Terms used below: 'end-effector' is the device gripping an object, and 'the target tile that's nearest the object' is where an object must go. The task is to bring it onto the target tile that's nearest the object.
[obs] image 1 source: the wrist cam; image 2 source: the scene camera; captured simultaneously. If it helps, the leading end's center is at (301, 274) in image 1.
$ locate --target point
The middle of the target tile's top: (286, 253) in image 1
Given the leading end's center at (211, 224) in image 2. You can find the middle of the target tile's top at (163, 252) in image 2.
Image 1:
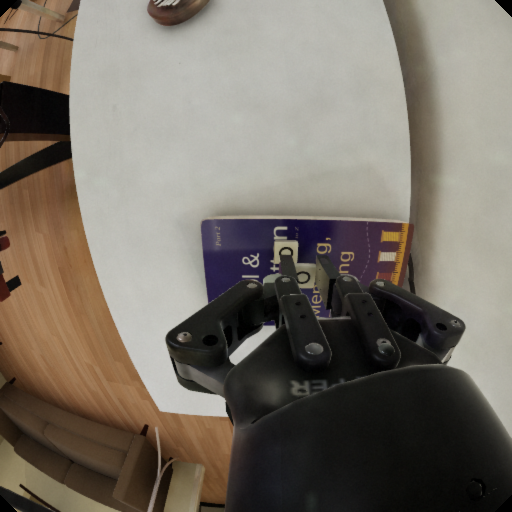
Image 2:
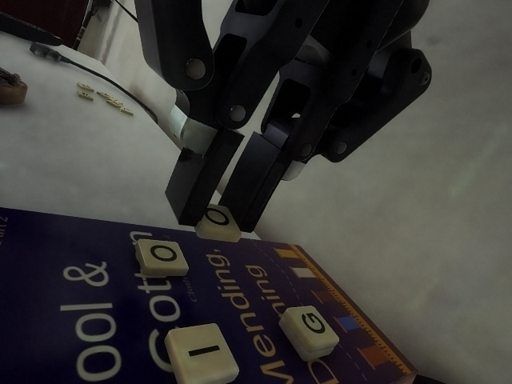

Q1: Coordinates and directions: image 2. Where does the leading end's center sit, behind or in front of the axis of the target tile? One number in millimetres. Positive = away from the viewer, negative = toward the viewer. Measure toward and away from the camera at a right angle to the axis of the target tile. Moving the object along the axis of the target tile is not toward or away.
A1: -2

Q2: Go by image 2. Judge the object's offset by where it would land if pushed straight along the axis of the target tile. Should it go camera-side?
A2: No.

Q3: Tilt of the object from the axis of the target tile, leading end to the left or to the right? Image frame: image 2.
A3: Left

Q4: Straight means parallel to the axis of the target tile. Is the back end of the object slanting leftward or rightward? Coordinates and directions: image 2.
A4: It slants rightward.

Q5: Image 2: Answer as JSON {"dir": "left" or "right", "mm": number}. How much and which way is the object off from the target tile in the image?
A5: {"dir": "right", "mm": 13}

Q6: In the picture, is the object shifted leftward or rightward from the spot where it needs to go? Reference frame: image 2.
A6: It's shifted rightward.

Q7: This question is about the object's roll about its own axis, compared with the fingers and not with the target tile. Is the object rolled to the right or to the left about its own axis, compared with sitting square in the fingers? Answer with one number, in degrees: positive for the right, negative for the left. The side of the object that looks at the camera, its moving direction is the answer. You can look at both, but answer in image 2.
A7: -1

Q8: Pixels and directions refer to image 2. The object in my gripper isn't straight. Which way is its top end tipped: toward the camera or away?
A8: Toward the camera.

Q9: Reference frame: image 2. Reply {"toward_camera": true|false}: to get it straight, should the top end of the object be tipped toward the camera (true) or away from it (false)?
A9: {"toward_camera": false}
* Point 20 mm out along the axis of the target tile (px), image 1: (288, 262)
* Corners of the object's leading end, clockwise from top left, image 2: (185, 206), (223, 213), (239, 243), (197, 238)
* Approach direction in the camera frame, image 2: [-0.46, 0.85, 0.27]
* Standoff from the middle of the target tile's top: 23 mm
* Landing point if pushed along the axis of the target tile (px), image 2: (190, 267)
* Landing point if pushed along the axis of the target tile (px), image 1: (297, 263)

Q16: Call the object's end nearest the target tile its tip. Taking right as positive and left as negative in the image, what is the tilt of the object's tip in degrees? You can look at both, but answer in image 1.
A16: 3°

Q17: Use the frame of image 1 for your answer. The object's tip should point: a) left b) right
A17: a

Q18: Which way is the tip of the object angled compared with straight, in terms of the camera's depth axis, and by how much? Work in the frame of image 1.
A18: Toward the camera, 6°

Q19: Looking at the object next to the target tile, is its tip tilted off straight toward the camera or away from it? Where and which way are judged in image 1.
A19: Its tip is tilted off toward the camera.
